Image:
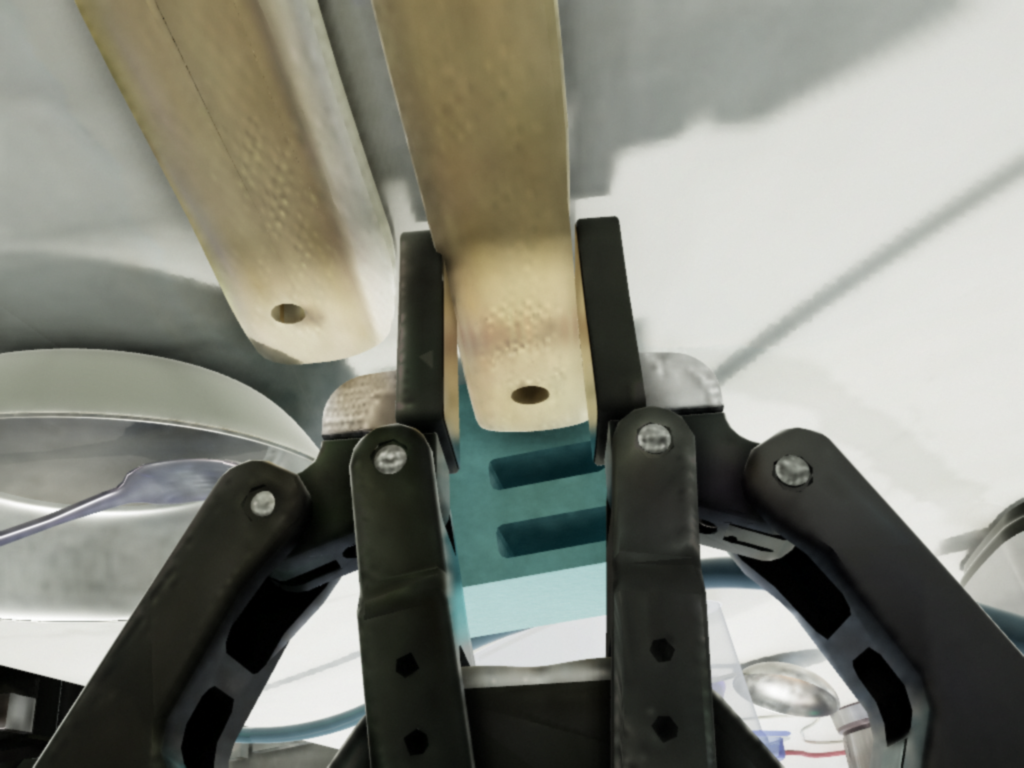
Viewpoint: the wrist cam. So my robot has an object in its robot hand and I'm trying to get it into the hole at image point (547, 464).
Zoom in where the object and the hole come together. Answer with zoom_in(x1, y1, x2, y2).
zoom_in(310, 170, 720, 580)
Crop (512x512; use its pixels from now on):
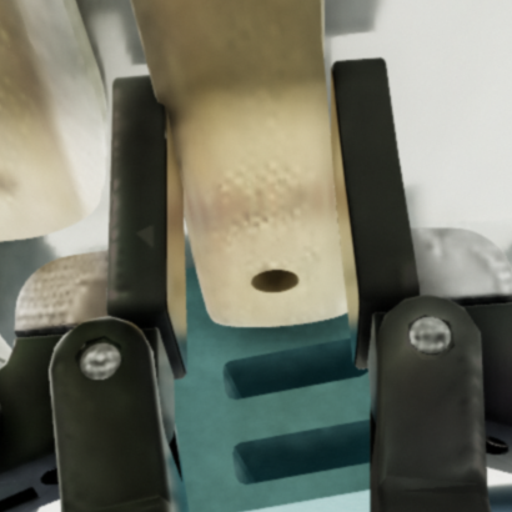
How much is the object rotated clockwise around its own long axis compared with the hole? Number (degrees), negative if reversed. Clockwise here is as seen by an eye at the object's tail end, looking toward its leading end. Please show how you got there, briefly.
Across its leading end, its midline runs from (235, 317) to (332, 308)
Matched to the hole, that would run from (235, 320) to (331, 305)
So it's rolled about 4° clockwise
So: +4
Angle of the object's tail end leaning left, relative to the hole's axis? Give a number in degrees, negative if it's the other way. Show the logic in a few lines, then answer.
Leading end at (283, 312)
50 mm back along its center line: (260, 162)
If it were straight, that would be at (231, 169)
The difference has a component of 29.3 px right
At about 6.71 px/mm, that's 29.3 / 6.71 = 4.4 mm
Its tail end leans asin(4.4 / 50) = 5° that way, so its leading end points left
So: -5
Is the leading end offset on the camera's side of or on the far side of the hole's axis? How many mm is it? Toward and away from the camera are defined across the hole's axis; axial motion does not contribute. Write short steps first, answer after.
Leading end at (283, 312), hole at (296, 368)
Gap along the axis ≈ 7.7 mm
Pushed straight in, it lands at (290, 330)
Its miss has a component of 37.9 px away from the camera
Scale that way ≈ 4.74 px/mm
Offset = 37.9 / 4.74 = 8.0 mm
So: far side, 8.0 mm
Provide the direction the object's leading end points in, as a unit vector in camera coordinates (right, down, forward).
[0.09, 0.48, 0.87]
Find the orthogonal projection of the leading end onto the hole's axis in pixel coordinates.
(289, 351)
